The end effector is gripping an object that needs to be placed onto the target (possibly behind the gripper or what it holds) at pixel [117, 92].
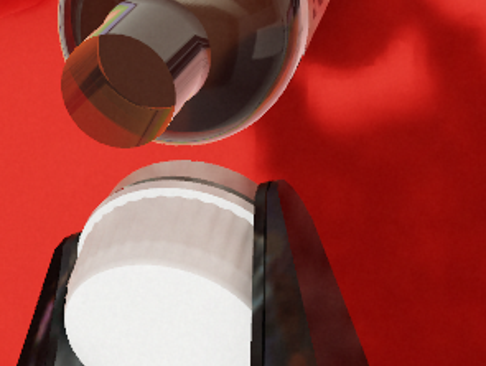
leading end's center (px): x=198, y=238
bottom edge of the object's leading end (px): x=201, y=308
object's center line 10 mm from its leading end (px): x=177, y=304
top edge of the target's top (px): x=116, y=32
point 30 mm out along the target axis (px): x=21, y=199
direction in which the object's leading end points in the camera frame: [0.23, -0.64, 0.73]
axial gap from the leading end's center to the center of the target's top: 16.7 mm
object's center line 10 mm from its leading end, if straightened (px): x=174, y=285
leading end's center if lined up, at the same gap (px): x=70, y=145
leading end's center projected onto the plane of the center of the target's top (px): x=230, y=174
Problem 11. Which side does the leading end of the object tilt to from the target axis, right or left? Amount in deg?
1.4 degrees left
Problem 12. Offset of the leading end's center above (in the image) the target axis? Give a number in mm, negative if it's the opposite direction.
-9.1
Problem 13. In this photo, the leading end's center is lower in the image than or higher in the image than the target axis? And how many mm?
9.1 mm lower
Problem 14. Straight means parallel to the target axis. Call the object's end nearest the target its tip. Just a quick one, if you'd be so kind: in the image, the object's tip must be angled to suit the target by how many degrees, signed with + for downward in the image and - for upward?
+13.6°
